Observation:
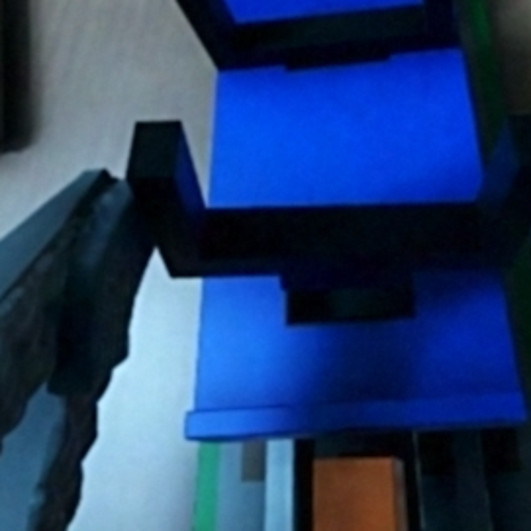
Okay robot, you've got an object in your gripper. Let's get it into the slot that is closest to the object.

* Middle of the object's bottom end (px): (340, 269)
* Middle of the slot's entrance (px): (348, 287)
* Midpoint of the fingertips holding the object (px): (345, 205)
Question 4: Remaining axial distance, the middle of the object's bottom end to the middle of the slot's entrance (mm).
Hard to tell from nearly end-on: about 1 to 16 mm. A side view would settle it.
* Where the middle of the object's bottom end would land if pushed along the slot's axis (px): (349, 285)
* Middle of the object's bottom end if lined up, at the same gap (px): (338, 272)
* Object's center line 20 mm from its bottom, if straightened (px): (321, 236)
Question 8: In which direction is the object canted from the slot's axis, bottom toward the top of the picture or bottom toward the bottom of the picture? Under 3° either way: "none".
Down
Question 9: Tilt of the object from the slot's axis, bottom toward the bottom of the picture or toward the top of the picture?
Down
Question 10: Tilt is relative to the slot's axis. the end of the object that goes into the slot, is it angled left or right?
left
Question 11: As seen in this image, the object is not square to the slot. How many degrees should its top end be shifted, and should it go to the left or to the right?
9 degrees, to the left
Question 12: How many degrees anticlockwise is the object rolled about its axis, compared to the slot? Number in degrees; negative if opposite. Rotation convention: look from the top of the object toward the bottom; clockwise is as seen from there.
0
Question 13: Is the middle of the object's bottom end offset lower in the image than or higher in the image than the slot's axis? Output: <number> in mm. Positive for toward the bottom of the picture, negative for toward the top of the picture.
-0.4
